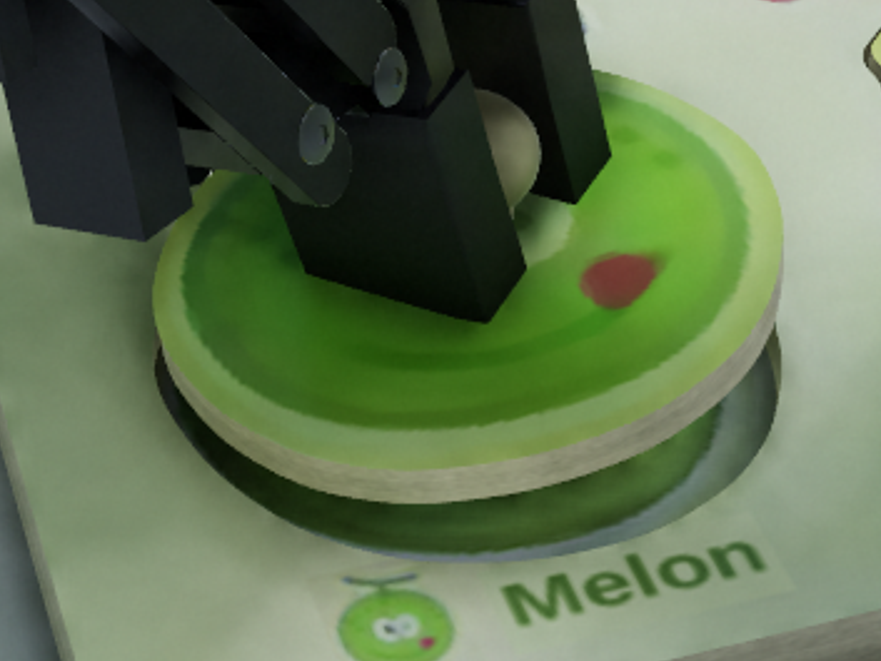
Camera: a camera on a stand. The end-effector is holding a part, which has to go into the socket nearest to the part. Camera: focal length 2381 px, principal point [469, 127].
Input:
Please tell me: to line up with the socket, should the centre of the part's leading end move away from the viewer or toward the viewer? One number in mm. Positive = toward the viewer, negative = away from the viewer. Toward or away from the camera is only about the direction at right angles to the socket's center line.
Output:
+0.4
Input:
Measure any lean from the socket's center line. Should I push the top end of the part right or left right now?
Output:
Right
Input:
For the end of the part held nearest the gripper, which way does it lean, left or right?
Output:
left
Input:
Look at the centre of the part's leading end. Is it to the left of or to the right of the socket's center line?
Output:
Left
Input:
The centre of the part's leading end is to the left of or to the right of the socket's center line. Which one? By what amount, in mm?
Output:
Left, 0.7 mm
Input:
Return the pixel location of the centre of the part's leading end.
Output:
[441, 236]
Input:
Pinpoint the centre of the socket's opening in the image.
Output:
[444, 295]
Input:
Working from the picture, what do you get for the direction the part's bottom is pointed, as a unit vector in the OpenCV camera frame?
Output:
[0.10, 0.77, 0.63]
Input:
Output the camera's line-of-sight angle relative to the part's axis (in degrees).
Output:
48.7 degrees
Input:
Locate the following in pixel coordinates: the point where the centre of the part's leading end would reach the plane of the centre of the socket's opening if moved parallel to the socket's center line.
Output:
[437, 292]
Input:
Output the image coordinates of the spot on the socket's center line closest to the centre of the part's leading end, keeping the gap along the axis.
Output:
[449, 240]
